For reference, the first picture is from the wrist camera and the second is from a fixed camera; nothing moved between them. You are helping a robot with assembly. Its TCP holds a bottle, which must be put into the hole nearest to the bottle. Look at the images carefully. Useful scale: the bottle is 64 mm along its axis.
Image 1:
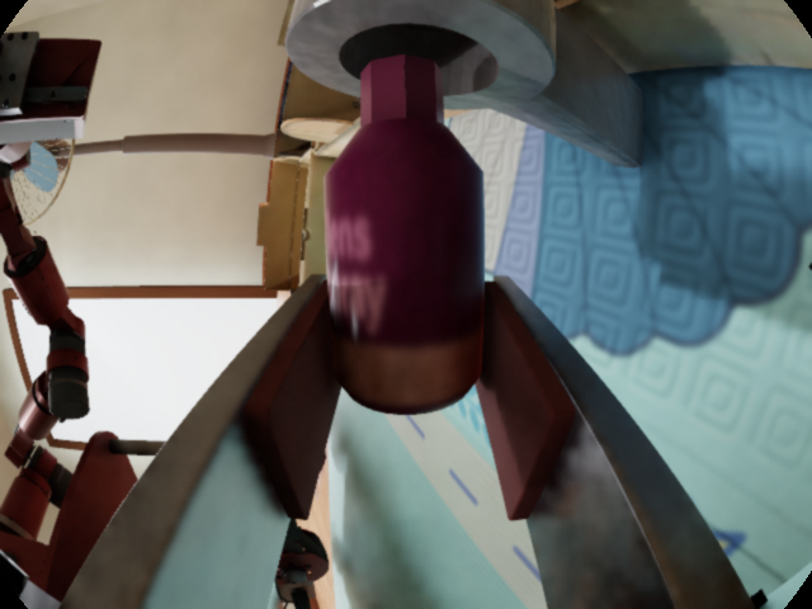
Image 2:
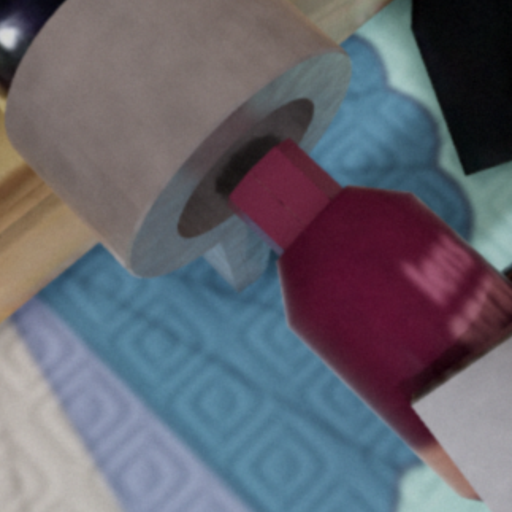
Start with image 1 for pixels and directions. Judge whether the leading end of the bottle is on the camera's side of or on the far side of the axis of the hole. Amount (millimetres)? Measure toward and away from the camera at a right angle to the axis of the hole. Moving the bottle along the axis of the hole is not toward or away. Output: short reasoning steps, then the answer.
Image 1: leading end at (401, 72), hole at (418, 66)
Image 2: leading end at (257, 171), hole at (248, 169)
Let g be the gap along the axis, d the offset away from image 1's camera, and s the offset to the right in image 1
s ≈ -3.2 mm
In image 1 it looks 1.5 mm out along the axis: 0.89 g + 0.45 d + 0.01 s = 1.5
In image 2 it looks -0.9 mm across the axis (down is positive): 0.99 d - 0.16 s = -0.9
Solving: g = 2.4 mm, d = -1.4 mm
Final answer: 1.4 mm to the camera's side
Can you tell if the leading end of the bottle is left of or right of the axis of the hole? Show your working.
Leading end at (401, 72), hole at (418, 66)
Gap along the axis ≈ 2.4 mm
Pushed straight in, it lands at (403, 61)
Its miss has a component of 16.1 px left
Scale that way ≈ 5.01 px/mm
Offset = 16.1 / 5.01 = 3.2 mm
Final answer: Left
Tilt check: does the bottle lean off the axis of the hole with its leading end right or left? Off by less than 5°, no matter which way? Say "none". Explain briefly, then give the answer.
Leading end at (401, 72)
50 mm back along its center line: (407, 318)
If it were straight, that would be at (374, 318)
The difference has a component of 33.4 px right
At about 4.99 px/mm, that's 33.4 / 4.99 = 6.7 mm
Its back end leans asin(6.7 / 50) = 8° that way, so its leading end points left
Final answer: Left
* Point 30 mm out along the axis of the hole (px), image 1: (402, 206)
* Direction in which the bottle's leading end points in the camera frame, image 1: [-0.02, -0.97, -0.25]
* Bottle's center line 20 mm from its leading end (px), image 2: (342, 251)
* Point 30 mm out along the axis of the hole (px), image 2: (370, 288)
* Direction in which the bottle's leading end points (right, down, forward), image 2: [-0.73, -0.68, 0.08]
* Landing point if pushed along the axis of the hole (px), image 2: (248, 162)
